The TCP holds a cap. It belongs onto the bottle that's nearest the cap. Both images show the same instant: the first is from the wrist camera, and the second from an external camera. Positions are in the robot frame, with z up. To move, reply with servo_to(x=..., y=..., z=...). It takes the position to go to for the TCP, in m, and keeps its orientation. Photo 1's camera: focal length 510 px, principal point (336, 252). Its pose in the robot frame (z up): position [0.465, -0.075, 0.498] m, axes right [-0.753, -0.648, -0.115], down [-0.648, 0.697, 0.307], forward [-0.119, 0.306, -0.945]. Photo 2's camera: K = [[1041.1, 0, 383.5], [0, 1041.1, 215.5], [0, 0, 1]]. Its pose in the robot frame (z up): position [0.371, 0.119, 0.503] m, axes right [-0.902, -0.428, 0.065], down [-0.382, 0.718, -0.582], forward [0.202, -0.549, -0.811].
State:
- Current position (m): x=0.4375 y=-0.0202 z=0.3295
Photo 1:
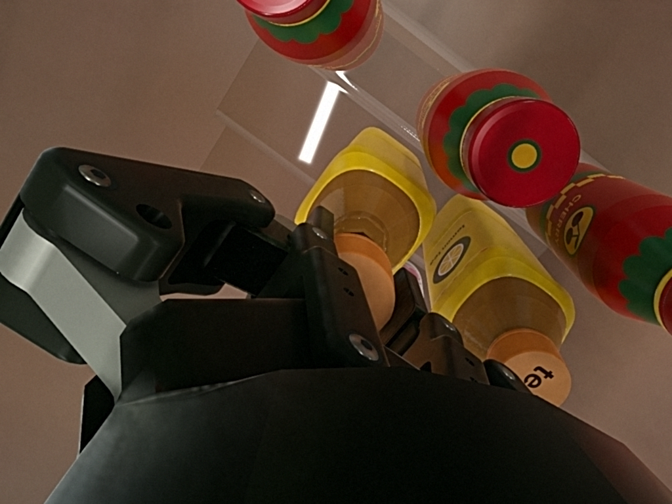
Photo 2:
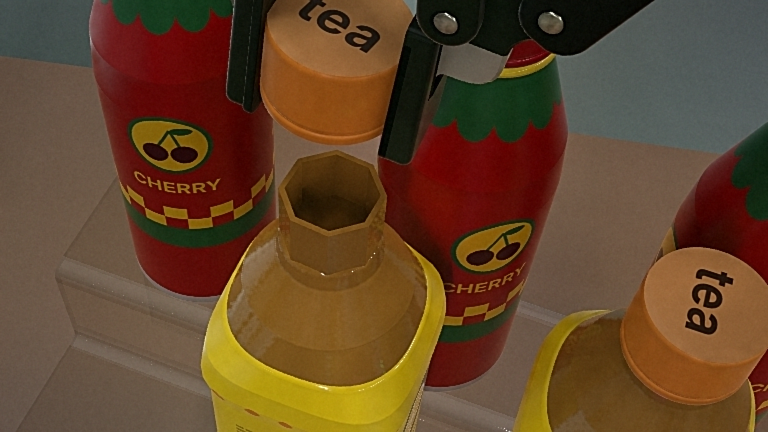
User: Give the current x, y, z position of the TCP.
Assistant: x=0.4375 y=-0.0202 z=0.3295
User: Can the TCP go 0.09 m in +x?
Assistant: servo_to(x=0.5275, y=-0.0202, z=0.3295)
